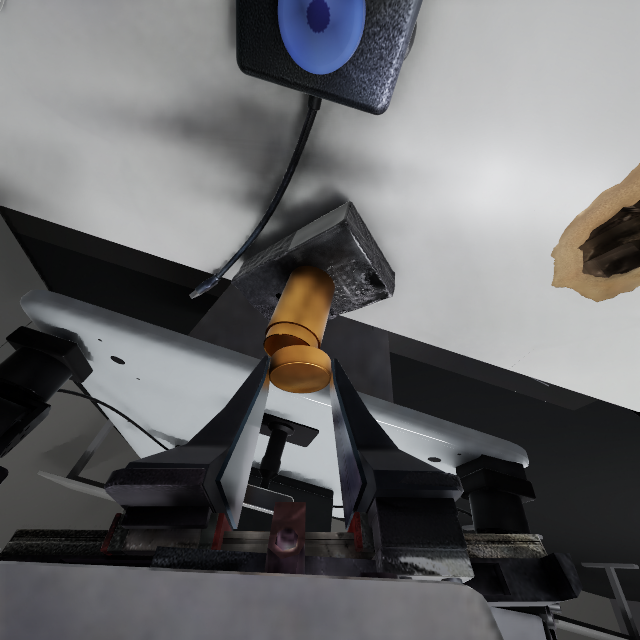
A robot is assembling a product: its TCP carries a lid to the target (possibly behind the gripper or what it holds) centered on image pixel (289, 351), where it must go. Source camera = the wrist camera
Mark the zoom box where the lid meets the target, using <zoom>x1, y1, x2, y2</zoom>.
<zoom>220, 270, 380, 430</zoom>
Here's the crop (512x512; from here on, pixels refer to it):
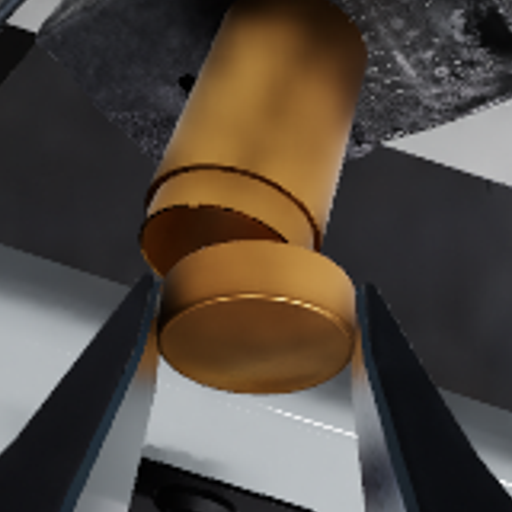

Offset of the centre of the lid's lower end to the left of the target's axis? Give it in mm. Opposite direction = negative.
-8

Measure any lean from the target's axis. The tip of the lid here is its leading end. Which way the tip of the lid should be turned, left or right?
It should be turned to the right.

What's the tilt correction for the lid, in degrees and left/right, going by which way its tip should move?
11° right

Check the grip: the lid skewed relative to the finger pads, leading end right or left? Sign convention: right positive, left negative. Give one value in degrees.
0

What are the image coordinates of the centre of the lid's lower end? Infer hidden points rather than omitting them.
(259, 297)

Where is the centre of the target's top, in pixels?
(221, 260)

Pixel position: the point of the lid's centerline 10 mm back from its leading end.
(256, 348)

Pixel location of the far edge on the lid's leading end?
(242, 345)

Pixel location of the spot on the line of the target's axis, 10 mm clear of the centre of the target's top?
(205, 306)

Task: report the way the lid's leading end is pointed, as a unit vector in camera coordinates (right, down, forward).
[0.00, -0.74, 0.67]

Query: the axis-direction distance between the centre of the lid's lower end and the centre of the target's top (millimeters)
6 mm

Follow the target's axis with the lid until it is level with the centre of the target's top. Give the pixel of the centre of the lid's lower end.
(267, 271)

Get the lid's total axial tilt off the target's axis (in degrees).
11°
